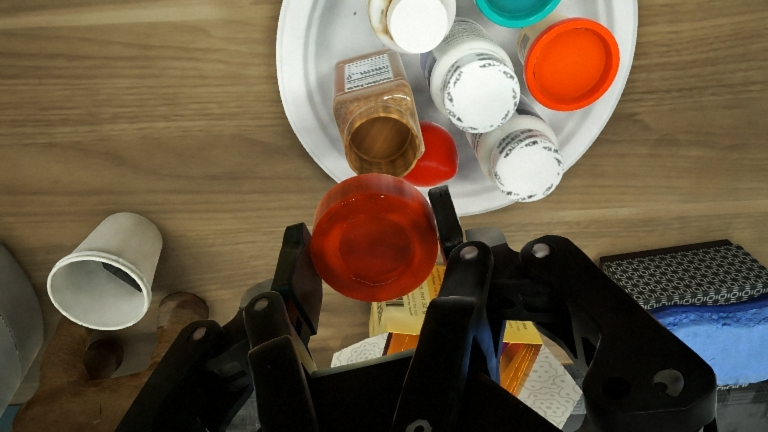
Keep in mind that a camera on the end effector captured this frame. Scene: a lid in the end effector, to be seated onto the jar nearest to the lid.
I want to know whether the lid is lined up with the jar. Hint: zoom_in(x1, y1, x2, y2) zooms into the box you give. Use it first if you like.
zoom_in(200, 0, 530, 330)
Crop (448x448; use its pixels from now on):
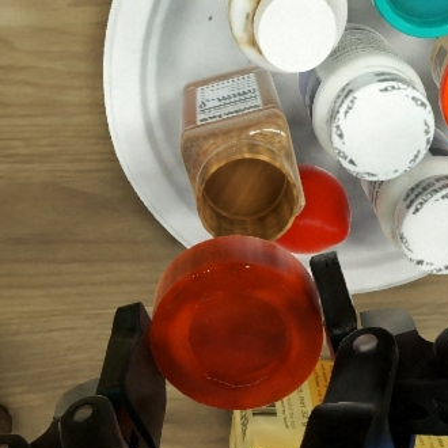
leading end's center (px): [236, 310]
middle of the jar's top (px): [247, 203]
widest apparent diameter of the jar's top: 103 px
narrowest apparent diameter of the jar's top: 93 px
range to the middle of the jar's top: 26.8 cm
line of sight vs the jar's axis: 25 deg
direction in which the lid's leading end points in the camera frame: [-0.02, -0.49, 0.87]
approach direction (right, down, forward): [-0.06, -0.53, 0.85]
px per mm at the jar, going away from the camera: 2.5
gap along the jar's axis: 76.7 mm
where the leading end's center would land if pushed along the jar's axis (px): [227, 192]
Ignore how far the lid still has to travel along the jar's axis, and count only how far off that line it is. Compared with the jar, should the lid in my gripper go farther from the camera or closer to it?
It should go farther from the camera.
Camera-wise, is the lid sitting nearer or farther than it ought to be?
nearer
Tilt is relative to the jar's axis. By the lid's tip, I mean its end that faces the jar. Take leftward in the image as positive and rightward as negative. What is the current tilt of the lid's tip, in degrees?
-2°
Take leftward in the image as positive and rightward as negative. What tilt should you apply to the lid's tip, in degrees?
2°
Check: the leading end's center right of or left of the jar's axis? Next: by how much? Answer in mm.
left, 6.9 mm
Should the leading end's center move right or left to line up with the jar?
right
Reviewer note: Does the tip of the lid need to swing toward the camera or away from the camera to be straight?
The tip needs to swing 3° toward the camera.
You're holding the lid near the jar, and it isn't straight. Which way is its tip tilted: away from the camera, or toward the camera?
away
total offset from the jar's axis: 8.6 mm
